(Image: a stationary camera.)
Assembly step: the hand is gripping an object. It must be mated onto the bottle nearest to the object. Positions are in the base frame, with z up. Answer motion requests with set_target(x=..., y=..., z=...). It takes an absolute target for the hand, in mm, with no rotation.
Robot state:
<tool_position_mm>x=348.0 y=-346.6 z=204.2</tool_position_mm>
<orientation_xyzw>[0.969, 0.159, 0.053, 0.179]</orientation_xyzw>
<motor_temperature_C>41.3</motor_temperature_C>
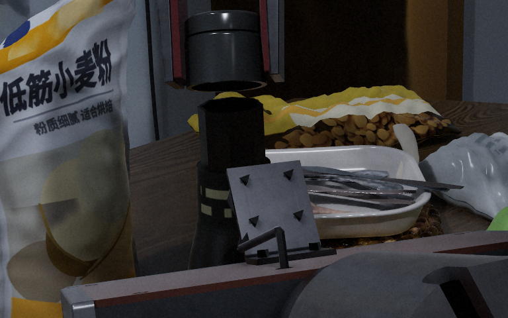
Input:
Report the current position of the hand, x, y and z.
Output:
x=348.0 y=-346.6 z=204.2

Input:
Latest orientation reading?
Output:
[0.969, 0.159, 0.053, 0.179]
